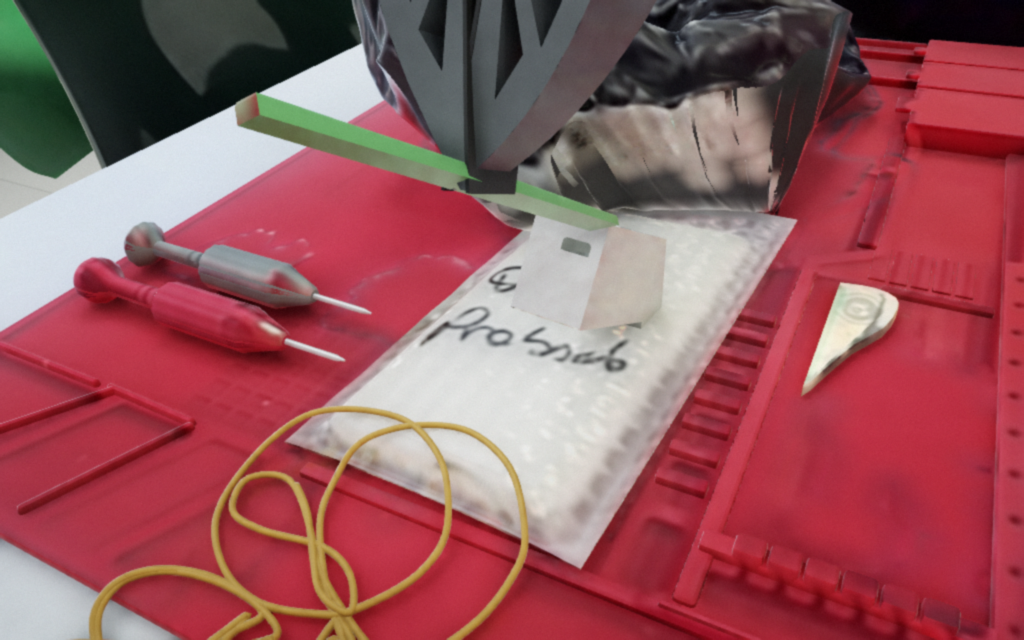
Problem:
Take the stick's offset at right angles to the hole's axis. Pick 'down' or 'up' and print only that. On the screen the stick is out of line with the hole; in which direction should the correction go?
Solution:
down
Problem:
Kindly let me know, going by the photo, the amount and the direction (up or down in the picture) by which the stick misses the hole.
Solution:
Up, 7.2 mm
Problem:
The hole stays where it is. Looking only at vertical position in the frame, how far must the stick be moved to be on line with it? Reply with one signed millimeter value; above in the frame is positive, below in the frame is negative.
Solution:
-7.2 mm
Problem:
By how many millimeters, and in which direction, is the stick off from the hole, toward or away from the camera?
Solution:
6.6 mm toward the camera
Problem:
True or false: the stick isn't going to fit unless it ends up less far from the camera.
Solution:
False
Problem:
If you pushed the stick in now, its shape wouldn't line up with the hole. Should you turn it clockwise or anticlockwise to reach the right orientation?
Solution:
Turn it clockwise.
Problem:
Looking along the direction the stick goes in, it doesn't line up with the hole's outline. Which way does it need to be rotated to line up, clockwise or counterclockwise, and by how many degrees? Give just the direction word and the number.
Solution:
clockwise 28
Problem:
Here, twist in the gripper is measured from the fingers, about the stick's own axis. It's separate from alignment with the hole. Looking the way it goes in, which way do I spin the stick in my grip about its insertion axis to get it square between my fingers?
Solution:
Clockwise
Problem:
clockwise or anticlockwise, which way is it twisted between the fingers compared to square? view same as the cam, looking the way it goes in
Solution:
anticlockwise
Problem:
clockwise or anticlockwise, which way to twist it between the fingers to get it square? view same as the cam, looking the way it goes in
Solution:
clockwise
